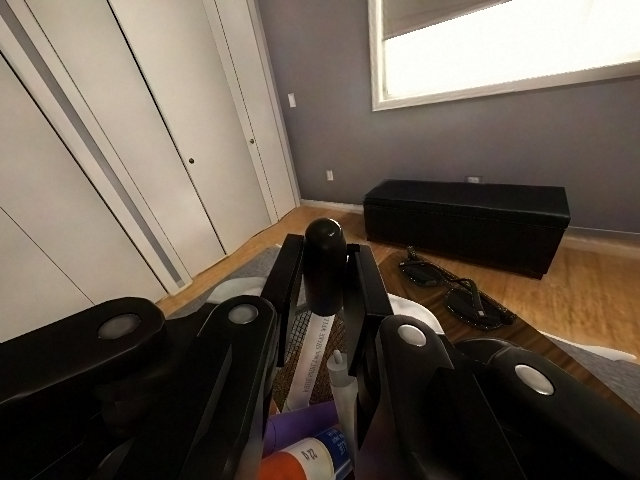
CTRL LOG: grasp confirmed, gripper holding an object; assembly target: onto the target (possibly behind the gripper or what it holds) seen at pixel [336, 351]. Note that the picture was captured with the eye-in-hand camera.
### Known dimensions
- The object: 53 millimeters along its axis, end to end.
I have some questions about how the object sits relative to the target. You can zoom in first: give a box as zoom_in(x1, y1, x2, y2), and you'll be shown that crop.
zoom_in(230, 220, 390, 380)
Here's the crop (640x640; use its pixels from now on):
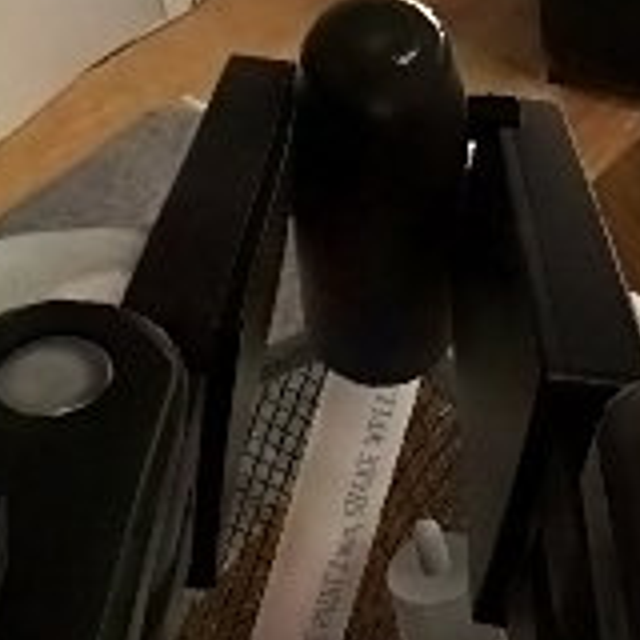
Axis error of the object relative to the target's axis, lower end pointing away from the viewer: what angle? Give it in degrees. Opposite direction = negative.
+24
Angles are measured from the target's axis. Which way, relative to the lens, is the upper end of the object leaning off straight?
Toward the lens
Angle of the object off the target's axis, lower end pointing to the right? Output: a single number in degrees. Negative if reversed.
-6
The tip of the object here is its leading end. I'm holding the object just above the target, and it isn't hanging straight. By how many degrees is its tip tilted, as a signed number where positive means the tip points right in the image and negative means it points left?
-6°
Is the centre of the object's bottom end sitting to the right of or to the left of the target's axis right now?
right
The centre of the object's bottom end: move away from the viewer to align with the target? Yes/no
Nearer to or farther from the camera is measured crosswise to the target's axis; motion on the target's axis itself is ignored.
no
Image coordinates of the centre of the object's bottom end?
[380, 312]
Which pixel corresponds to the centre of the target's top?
[425, 527]
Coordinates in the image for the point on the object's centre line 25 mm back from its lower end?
[379, 209]
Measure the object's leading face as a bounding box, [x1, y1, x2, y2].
[304, 243, 457, 388]
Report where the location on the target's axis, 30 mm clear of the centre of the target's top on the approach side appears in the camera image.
[381, 380]
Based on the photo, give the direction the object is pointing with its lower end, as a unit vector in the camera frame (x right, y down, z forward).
[0.02, 0.61, 0.79]
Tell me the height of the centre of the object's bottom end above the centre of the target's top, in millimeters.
39.4
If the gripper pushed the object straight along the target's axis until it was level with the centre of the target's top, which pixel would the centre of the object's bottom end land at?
[436, 512]
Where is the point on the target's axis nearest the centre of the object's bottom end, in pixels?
[365, 326]
